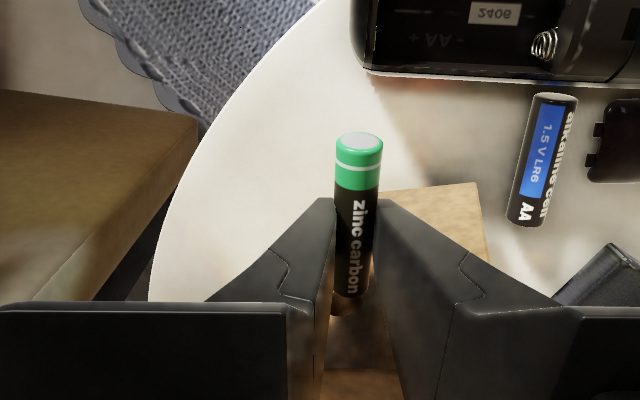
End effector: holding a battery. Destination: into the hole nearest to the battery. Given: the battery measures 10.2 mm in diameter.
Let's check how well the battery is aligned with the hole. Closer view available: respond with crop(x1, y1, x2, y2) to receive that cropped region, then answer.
crop(240, 170, 410, 340)
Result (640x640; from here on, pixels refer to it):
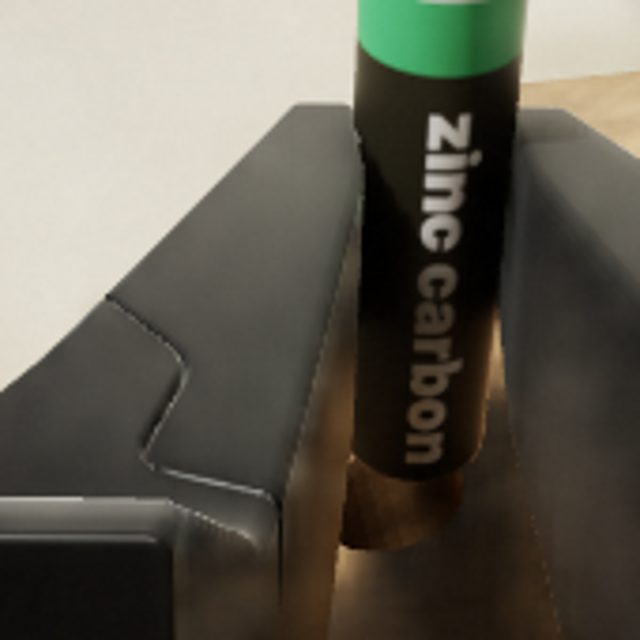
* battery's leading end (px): (410, 445)
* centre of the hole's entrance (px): (388, 497)
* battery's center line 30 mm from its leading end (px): (435, 96)
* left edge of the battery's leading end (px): (341, 451)
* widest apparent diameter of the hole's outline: 153 px
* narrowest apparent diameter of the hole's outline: 99 px
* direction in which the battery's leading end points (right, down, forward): [-0.02, 0.83, 0.55]
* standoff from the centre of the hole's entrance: 3.0 mm
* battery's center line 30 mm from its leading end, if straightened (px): (317, 80)
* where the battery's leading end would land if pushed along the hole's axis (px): (418, 477)
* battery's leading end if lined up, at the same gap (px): (380, 464)

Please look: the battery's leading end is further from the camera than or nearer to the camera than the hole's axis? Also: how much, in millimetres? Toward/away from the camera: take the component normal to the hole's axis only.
further, 1.3 mm

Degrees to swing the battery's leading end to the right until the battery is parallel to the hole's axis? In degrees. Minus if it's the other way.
13

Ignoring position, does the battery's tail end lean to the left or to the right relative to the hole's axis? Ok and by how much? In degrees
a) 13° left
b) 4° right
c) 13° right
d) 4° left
c

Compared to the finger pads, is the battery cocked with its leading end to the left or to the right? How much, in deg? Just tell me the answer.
0°

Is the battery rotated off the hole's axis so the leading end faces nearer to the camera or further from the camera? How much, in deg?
further, 9°

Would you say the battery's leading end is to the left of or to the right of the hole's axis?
right

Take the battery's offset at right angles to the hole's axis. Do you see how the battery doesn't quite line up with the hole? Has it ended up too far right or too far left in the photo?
It's ended up too far right.
